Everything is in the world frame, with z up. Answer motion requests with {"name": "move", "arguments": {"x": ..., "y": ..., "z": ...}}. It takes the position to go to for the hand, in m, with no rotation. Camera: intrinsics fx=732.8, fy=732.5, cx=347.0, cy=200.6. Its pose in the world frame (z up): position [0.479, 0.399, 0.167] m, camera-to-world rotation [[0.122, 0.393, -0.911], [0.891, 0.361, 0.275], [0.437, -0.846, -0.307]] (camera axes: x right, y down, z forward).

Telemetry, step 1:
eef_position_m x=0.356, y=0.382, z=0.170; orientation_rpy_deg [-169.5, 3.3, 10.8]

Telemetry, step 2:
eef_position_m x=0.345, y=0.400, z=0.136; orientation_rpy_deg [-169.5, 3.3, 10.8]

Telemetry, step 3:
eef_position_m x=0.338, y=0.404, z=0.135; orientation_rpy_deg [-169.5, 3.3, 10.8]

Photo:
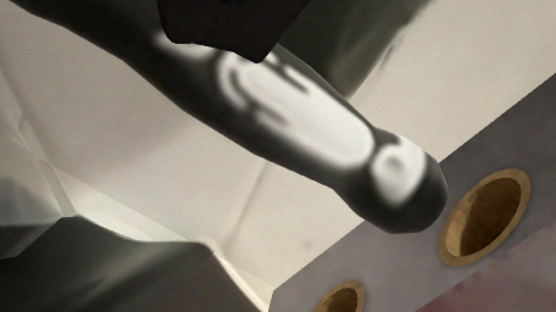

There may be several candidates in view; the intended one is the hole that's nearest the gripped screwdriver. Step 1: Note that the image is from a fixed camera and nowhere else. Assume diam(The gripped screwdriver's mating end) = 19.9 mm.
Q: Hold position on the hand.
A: {"name": "move", "arguments": {"x": 0.338, "y": 0.404, "z": 0.135}}
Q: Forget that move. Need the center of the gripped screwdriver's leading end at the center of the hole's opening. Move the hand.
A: {"name": "move", "arguments": {"x": 0.340, "y": 0.416, "z": 0.139}}
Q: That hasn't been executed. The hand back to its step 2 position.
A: {"name": "move", "arguments": {"x": 0.345, "y": 0.400, "z": 0.136}}
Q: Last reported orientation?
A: [-169.5, 3.3, 10.8]
